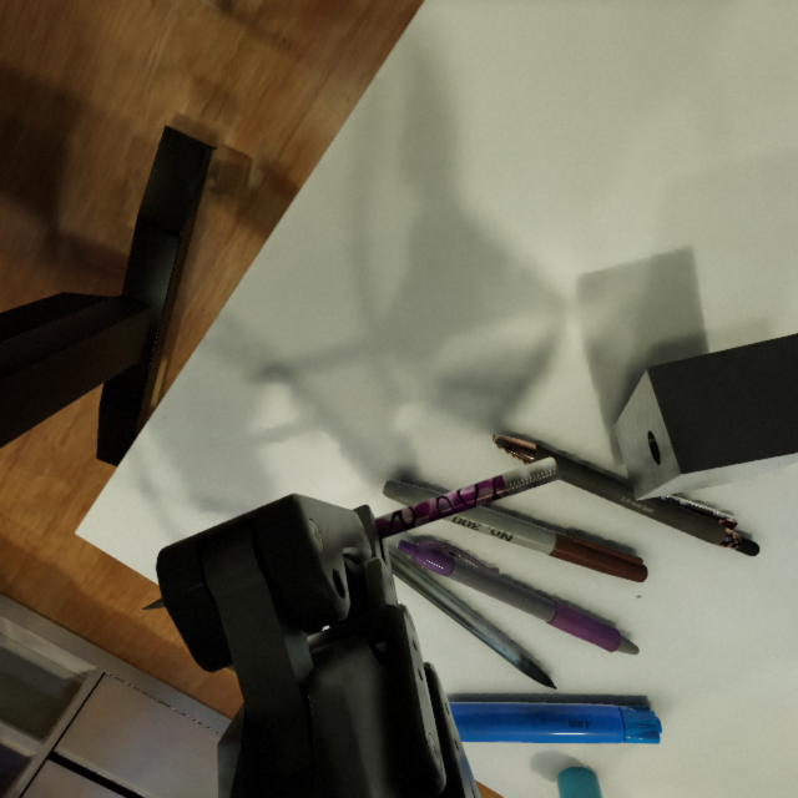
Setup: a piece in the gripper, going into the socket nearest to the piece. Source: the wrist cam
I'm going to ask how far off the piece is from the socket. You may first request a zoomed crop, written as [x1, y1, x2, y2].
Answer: [410, 280, 700, 570]
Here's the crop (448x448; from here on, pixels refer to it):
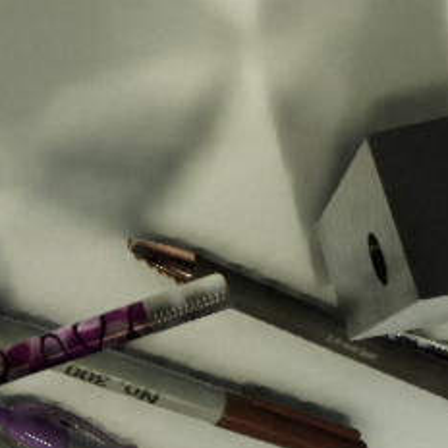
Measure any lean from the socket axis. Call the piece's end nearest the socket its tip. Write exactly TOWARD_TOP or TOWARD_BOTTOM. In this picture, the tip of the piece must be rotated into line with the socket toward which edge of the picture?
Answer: TOWARD_BOTTOM
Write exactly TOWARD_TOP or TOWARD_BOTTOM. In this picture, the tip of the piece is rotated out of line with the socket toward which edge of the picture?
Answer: TOWARD_TOP
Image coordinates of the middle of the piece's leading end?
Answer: (227, 289)
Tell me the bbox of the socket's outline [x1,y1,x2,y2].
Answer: [367, 232, 387, 285]
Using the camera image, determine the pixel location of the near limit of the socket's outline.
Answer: (384, 257)
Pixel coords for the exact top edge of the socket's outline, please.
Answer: (369, 232)
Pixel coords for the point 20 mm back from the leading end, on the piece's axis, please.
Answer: (141, 318)
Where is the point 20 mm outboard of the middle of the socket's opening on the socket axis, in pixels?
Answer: (283, 277)
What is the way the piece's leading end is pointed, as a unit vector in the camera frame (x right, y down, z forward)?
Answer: [0.93, -0.35, -0.13]
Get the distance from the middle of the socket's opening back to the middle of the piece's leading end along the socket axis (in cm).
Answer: 3.2
